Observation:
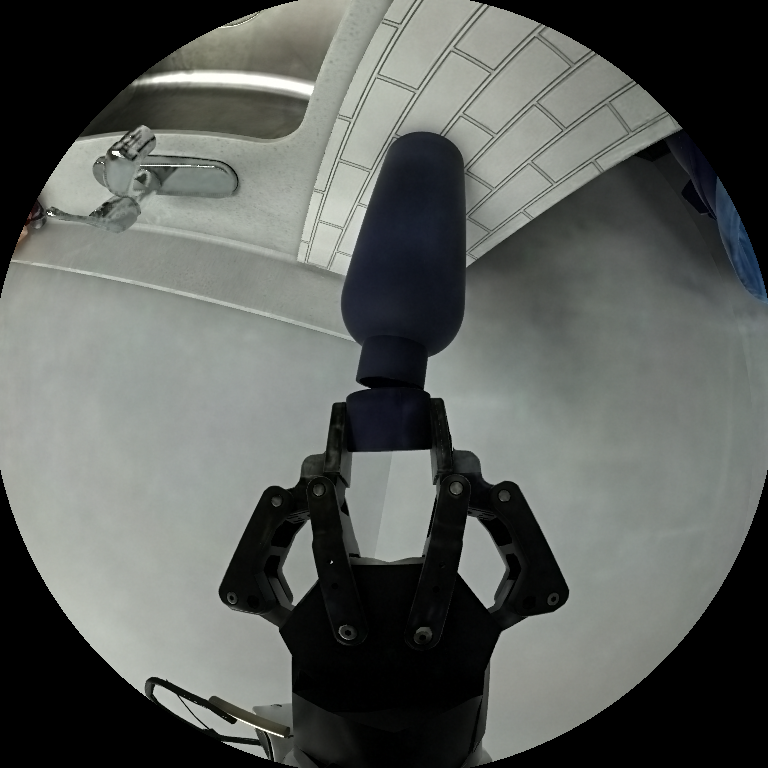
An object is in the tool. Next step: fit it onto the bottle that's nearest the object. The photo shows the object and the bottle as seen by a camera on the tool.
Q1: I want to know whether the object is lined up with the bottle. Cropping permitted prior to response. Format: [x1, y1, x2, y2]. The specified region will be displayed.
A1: [330, 330, 460, 460]
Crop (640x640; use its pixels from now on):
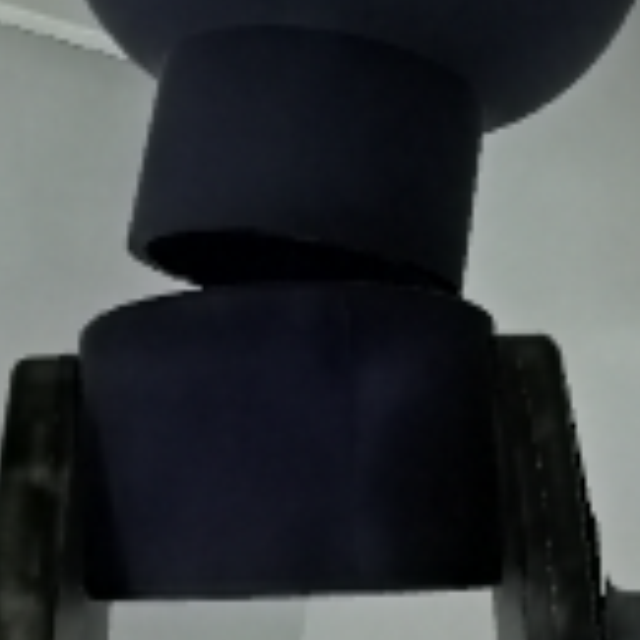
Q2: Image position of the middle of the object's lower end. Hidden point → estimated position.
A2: x=286, y=329
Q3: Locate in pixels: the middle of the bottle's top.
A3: x=292, y=275
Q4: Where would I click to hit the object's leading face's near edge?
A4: x=293, y=277
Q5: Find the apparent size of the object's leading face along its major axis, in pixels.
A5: 415 px
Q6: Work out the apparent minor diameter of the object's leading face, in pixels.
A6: 89 px
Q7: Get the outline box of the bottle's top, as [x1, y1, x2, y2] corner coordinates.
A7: [125, 225, 460, 316]
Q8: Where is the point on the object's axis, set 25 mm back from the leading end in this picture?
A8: x=294, y=574
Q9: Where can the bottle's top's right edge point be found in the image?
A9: x=460, y=303
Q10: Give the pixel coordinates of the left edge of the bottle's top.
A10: x=124, y=248
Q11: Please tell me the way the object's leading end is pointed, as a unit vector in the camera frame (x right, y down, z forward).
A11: [-0.03, -0.97, 0.26]
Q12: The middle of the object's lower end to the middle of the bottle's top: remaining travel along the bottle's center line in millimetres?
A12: 6.8 mm
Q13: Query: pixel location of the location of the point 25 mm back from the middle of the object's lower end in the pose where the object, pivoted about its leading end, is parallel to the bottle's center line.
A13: x=246, y=571
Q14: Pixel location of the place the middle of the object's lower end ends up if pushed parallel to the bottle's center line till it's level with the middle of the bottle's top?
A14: x=297, y=265
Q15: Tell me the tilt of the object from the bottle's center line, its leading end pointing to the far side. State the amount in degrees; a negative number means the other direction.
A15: 2
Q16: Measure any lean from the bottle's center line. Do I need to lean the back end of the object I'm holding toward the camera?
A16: No.
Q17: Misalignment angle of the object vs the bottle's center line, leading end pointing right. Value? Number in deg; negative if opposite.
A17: -11
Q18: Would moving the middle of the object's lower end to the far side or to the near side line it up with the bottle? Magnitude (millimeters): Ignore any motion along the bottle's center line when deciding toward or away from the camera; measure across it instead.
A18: Unclear from this view: probably between 2.0 mm to the near side and 9.0 mm to the far side. A closer look or another angle would help.
